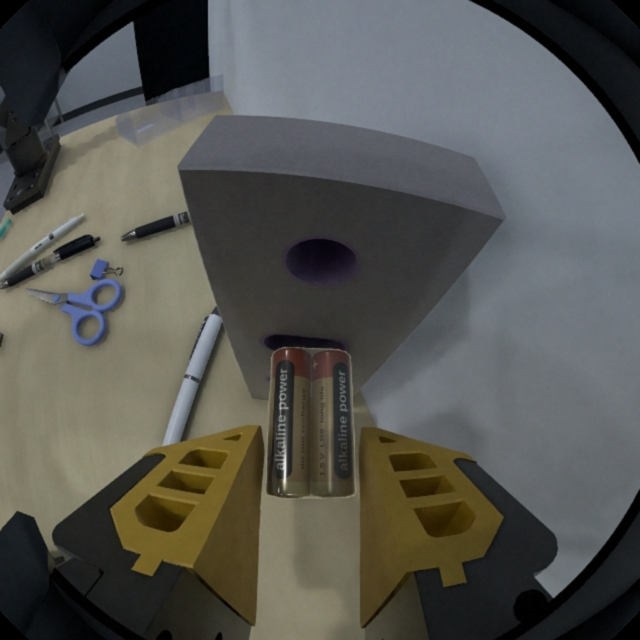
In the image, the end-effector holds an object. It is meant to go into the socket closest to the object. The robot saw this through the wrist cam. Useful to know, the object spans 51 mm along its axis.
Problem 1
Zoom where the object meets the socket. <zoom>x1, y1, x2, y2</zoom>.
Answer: <zoom>190, 310, 470, 590</zoom>
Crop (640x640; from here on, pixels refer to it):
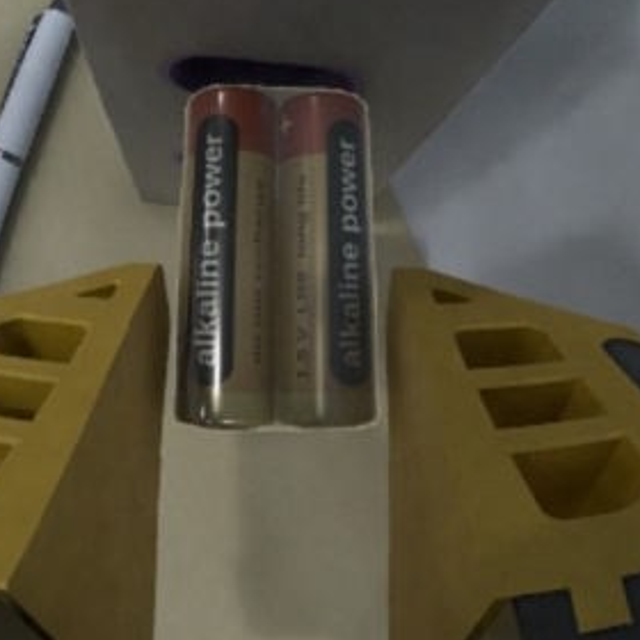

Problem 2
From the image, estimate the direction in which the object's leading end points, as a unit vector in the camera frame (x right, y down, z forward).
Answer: [0.00, -0.87, 0.49]

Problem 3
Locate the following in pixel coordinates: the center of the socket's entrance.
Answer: (261, 83)

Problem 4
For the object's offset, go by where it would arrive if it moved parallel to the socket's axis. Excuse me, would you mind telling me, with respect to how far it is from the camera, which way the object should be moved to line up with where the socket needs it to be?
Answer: Farther from the camera

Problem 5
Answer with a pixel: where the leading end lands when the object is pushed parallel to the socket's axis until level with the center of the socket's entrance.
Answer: (280, 75)

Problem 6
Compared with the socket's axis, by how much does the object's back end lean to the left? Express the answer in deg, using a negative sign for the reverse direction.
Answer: -3

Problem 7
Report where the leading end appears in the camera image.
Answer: (279, 97)

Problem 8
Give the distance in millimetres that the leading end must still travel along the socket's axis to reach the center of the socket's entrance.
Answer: 3.8 mm

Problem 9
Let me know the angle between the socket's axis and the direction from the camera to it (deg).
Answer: 67°
